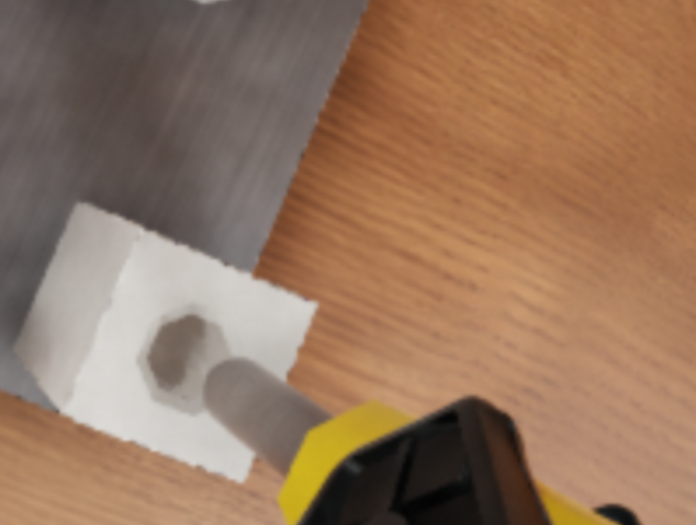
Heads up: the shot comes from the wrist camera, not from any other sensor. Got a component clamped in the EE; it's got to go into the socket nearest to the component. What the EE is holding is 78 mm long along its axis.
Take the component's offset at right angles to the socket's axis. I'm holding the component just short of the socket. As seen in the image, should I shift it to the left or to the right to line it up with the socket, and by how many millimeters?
To the left, 1.5 mm

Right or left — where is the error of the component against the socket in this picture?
Right

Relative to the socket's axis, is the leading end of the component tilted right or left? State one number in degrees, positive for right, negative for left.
-3.6

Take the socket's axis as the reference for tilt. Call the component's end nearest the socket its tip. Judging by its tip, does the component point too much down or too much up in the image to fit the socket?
up

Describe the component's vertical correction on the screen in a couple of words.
Move it up

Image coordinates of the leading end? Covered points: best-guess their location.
(221, 379)

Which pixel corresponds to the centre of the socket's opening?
(193, 359)

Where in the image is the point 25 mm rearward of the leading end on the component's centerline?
(313, 450)

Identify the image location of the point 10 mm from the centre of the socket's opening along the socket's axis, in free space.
(218, 376)

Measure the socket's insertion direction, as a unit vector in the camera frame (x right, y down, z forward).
[-0.45, 0.10, 0.89]

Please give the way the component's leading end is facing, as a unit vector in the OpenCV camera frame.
[-0.50, 0.01, 0.87]

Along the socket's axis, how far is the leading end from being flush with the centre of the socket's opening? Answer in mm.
6.1 mm

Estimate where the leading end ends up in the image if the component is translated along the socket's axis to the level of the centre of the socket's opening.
(206, 369)
